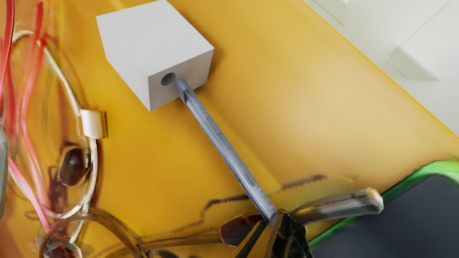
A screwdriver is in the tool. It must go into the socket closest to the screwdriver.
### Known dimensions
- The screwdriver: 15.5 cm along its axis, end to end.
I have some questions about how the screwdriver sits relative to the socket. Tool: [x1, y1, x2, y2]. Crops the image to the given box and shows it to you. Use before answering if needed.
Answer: [130, 40, 230, 140]
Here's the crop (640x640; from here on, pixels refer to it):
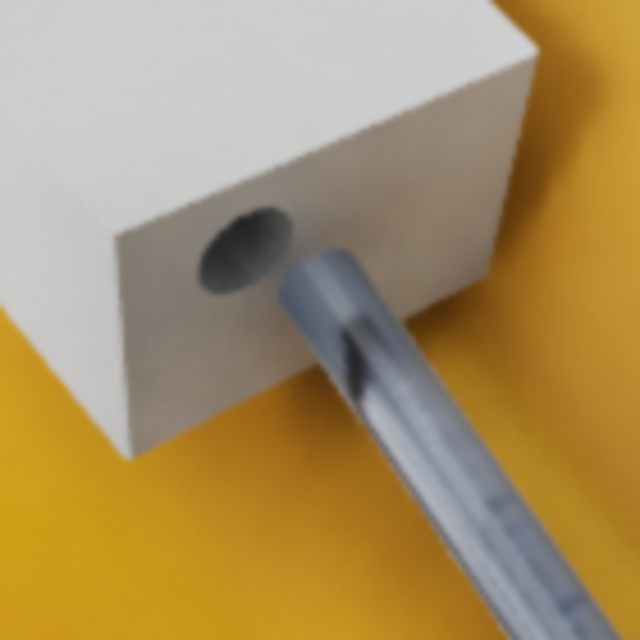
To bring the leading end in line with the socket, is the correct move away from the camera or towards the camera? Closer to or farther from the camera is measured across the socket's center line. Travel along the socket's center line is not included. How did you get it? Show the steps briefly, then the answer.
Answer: Leading end at (316,278), socket at (246,251)
Gap along the axis ≈ 2.3 mm
Pushed straight in, it lands at (299,259)
Its miss has a component of 41.3 px away from the camera
Scale that way ≈ 6.95 px/mm
Offset = 41.3 / 6.95 = 5.9 mm
So: towards
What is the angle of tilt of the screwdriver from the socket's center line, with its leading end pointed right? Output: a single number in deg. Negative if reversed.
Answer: +6
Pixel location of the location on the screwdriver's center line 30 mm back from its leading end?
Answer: (523,576)
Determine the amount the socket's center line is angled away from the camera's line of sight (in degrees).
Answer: 58°
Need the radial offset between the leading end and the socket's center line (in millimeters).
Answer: 6.5 mm
